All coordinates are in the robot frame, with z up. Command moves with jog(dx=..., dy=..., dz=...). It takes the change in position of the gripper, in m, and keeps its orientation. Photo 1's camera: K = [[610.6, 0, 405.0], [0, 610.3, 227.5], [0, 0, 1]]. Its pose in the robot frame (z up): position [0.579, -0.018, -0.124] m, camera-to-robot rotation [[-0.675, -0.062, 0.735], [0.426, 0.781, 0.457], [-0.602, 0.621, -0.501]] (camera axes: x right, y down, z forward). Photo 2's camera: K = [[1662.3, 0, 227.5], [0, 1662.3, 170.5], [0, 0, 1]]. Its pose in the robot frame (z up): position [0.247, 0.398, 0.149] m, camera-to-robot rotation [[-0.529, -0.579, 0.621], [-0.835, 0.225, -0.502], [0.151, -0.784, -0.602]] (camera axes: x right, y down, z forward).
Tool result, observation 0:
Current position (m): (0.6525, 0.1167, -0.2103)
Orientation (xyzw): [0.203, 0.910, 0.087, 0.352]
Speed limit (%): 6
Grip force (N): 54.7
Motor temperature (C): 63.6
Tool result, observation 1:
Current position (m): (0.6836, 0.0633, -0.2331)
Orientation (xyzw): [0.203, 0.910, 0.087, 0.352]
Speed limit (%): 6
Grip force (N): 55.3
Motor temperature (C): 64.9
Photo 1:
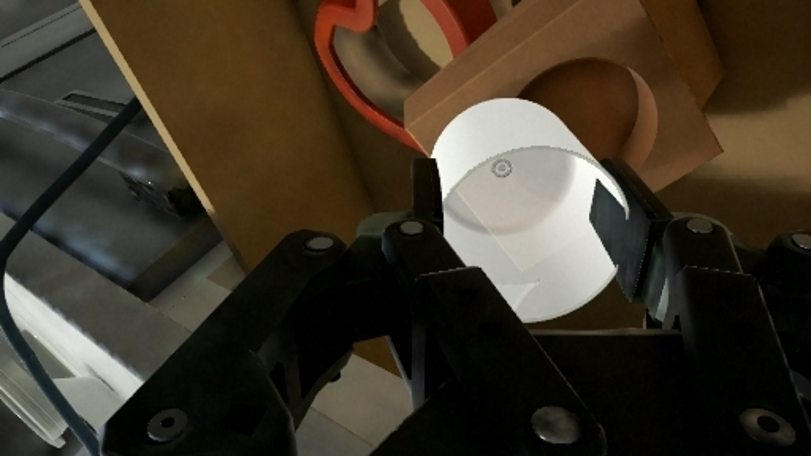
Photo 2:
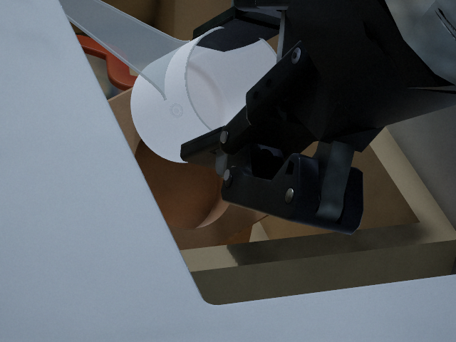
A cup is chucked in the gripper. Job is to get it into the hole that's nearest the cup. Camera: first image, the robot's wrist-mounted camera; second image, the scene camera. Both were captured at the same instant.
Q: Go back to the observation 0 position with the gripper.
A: jog(dx=-0.0311, dy=0.0534, dz=0.0228)
